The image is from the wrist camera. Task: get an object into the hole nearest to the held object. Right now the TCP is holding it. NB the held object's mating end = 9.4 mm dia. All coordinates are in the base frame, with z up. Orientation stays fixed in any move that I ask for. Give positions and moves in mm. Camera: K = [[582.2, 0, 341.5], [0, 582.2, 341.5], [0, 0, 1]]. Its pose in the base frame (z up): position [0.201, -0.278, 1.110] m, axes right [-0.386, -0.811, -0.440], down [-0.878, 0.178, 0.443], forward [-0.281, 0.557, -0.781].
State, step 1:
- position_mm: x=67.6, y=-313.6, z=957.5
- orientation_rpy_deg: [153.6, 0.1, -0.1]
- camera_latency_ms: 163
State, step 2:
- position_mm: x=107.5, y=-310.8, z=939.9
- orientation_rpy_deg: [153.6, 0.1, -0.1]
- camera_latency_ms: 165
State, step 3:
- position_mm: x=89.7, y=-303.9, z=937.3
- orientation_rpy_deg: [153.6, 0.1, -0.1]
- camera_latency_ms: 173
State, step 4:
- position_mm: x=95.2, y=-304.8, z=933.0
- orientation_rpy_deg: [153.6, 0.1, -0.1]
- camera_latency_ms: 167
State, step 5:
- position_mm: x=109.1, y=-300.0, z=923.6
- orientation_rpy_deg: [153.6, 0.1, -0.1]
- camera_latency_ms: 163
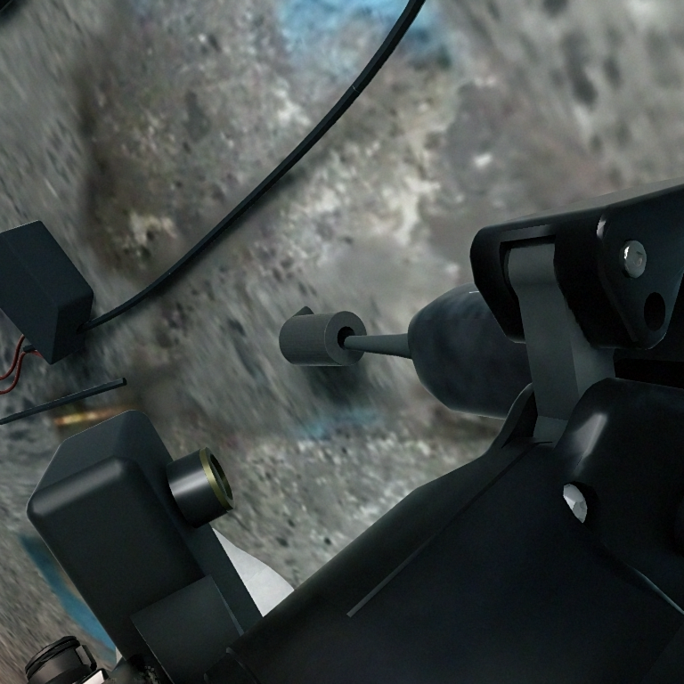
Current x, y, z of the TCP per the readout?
x=109.1, y=-300.0, z=923.6
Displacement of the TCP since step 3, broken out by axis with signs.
x=19.4, y=3.9, z=-13.7
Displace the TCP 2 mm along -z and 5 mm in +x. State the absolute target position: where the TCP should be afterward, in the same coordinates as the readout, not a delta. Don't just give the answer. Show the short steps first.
Now at x=109.1, y=-300.0, z=923.6
Move by x=5.0, y=0.0, z=-2.0
x: 109.1 + 5.0 = 114.1
y: -300.0 + 0.0 = -300.0
z: 923.6 - 2.0 = 921.6
=> x=114.1, y=-300.0, z=921.6
